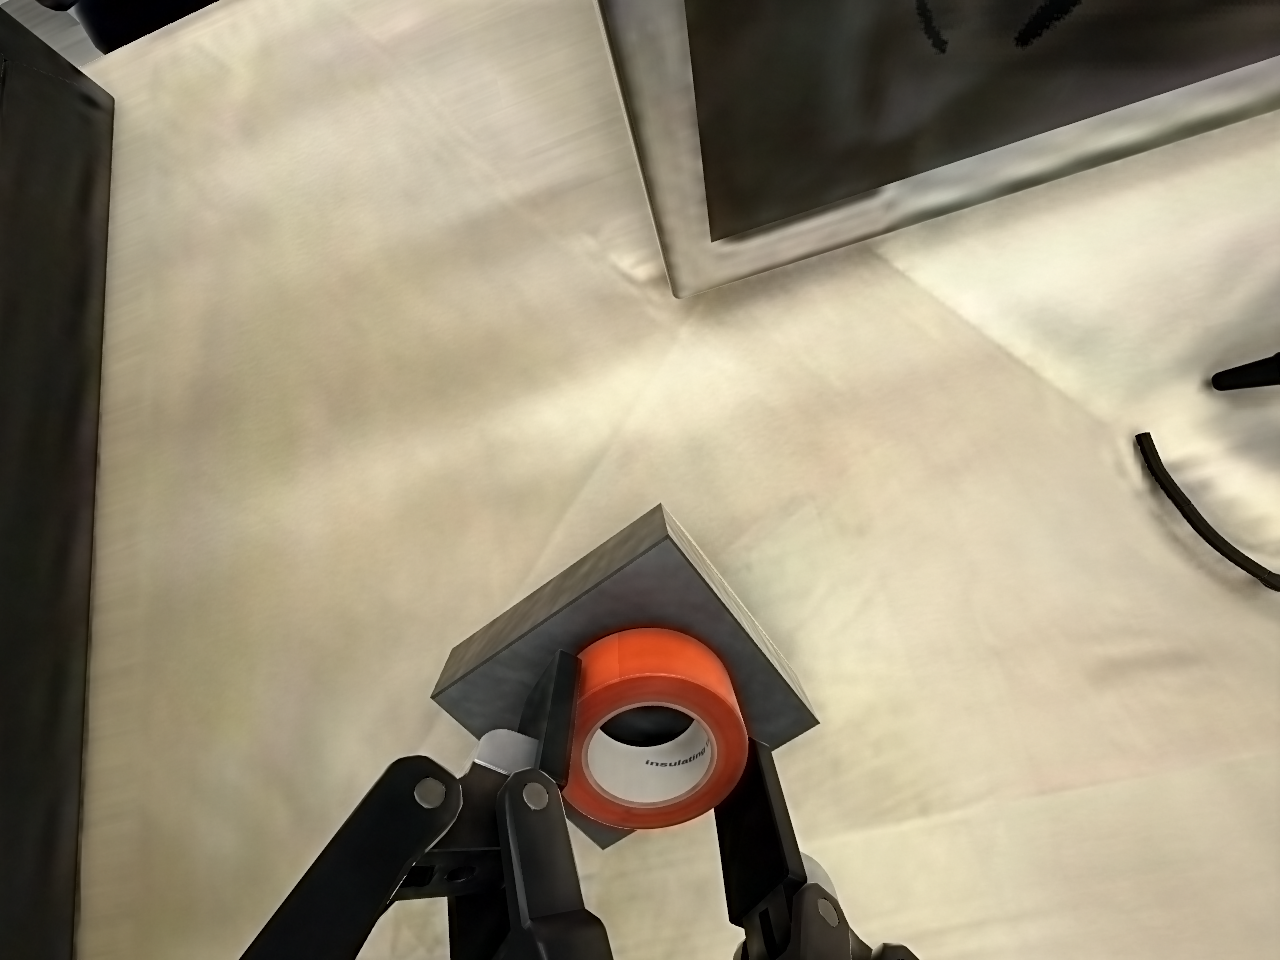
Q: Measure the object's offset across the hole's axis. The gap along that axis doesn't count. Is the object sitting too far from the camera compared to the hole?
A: No
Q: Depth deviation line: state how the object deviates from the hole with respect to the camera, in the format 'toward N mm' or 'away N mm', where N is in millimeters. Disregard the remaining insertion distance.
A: toward 3.4 mm
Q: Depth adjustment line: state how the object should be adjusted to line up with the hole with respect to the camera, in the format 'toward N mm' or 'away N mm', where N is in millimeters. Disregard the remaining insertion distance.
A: away 3.4 mm
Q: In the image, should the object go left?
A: Yes
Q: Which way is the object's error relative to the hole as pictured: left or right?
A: Right
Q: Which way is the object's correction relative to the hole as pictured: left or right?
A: Left
